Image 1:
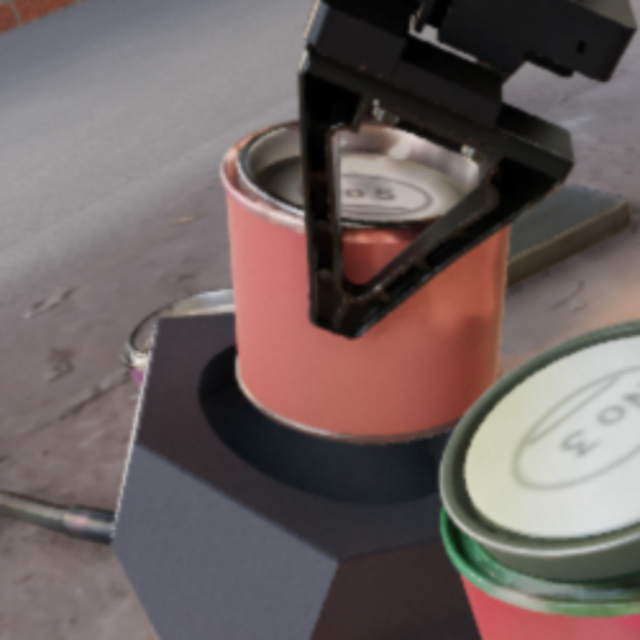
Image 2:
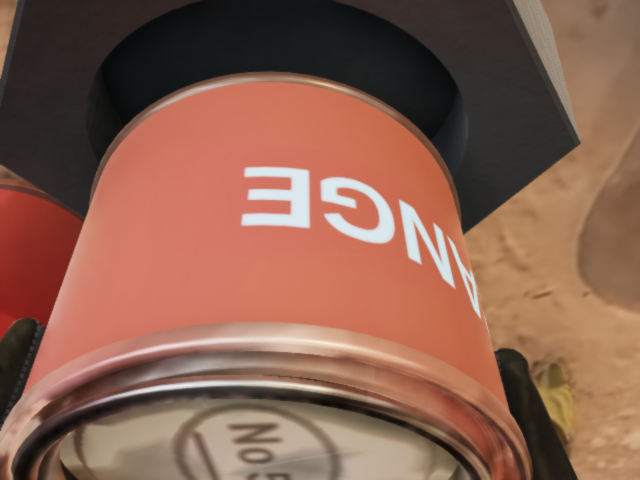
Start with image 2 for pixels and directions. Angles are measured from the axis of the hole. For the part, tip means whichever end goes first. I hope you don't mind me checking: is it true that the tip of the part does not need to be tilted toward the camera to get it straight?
No
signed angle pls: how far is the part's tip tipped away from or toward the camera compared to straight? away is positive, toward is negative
+15°
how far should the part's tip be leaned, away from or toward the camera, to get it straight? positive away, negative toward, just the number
-15°
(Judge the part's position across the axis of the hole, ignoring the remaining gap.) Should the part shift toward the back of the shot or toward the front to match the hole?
Toward the front
